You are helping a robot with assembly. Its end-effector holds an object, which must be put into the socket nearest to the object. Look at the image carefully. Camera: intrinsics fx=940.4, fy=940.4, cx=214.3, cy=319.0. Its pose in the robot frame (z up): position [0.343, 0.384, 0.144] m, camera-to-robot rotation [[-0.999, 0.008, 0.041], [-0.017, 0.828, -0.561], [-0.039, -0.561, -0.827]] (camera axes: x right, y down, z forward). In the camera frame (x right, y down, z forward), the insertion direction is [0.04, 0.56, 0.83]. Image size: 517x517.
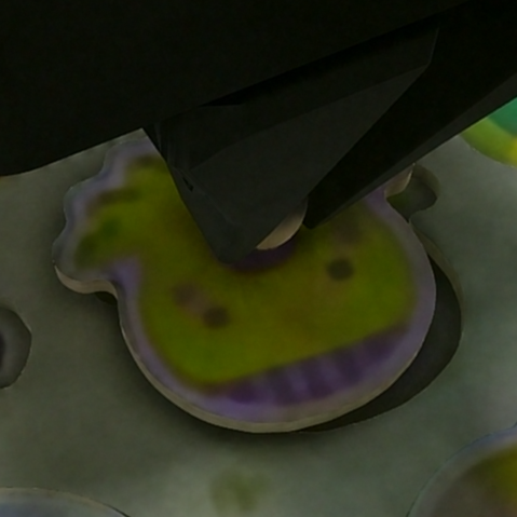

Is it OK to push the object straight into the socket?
No. Swing the object's back end 3 degrees to the left and 5 degrees further from the camera, pivoting on its lower end. Shift the object 5 mm to the right and 3 mm further from the camera. Then slide it straight in.
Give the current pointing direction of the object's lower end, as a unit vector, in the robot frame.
[0.04, -0.09, -0.99]
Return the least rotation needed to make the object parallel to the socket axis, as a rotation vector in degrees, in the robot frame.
[5, 3, 0]
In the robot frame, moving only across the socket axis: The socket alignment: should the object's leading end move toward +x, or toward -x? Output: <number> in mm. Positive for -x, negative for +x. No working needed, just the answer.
+5
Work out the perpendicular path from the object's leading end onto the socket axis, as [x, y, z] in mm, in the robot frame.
[-4.9, -2.4, 0.0]
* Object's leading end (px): (253, 248)
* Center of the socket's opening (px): (284, 259)
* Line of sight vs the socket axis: 38 degrees
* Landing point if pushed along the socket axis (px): (253, 271)
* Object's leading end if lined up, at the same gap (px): (285, 236)
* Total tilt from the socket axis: 6 degrees
